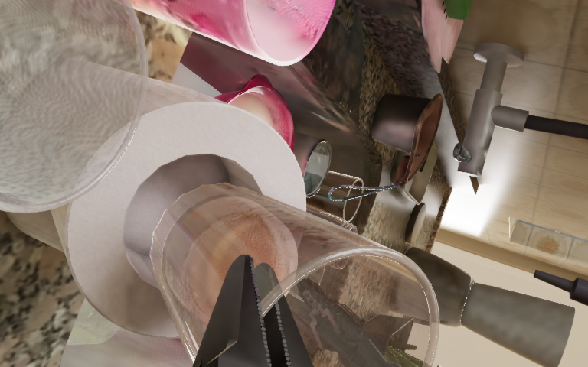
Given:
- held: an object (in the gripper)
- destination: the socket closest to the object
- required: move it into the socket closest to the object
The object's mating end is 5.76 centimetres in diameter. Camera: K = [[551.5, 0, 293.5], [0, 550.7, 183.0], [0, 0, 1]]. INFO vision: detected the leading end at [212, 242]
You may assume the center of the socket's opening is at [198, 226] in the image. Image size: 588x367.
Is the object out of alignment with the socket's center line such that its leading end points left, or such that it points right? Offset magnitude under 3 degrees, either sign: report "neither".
neither

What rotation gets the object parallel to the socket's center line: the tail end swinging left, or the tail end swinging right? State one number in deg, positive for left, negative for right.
+1

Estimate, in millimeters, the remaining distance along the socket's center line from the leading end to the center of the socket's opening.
5.4 mm

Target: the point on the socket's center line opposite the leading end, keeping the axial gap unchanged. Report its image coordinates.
[203, 230]

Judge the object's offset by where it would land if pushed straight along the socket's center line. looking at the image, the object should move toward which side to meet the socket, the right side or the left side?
the left side

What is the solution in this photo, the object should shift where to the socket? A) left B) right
A

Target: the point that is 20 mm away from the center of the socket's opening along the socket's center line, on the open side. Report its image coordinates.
[216, 244]

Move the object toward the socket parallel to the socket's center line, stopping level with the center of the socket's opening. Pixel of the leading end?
[207, 238]

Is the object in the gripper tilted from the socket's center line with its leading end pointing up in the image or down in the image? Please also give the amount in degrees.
0 degrees

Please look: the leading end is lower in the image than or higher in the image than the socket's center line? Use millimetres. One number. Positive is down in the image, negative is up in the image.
+5.8

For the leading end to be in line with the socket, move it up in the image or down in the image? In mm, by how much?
5.8 mm up
